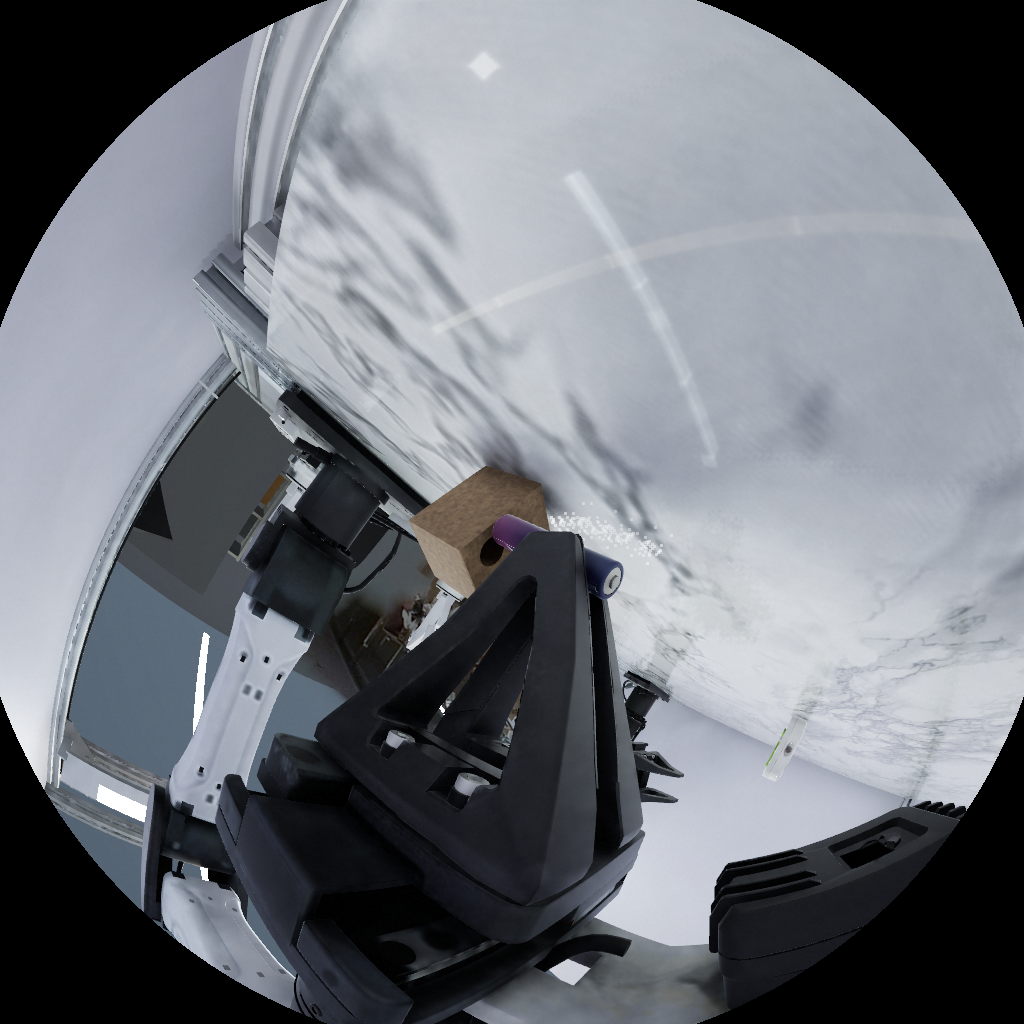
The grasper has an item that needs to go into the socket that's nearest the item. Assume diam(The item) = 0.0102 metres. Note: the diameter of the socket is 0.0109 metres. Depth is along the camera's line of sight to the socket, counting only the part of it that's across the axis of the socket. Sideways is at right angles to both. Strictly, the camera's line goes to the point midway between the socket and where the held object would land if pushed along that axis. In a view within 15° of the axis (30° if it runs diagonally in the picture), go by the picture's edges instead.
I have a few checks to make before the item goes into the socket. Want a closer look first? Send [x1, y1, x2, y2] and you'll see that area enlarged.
[410, 450, 570, 610]
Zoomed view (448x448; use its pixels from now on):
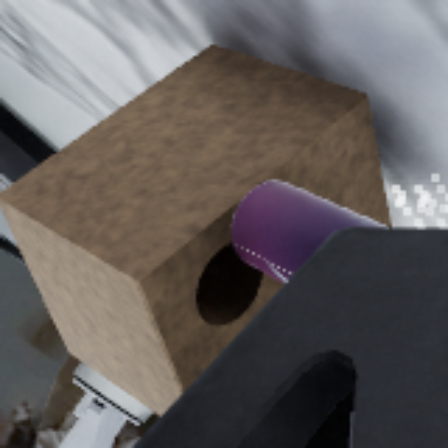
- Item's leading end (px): [262, 221]
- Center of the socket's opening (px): [230, 283]
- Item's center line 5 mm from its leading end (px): [290, 234]
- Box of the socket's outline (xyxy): [196, 240, 263, 326]
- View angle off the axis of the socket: 50°
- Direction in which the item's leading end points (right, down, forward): [-0.63, -0.27, 0.73]
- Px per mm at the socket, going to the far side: 5.4
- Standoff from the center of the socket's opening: 2.7 mm
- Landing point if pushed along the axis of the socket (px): [246, 213]

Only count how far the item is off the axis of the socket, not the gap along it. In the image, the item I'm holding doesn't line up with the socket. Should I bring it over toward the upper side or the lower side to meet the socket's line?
lower

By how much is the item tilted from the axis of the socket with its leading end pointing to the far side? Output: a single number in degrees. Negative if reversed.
7

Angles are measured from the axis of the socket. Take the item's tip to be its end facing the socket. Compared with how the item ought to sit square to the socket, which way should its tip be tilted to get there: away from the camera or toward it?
Toward it
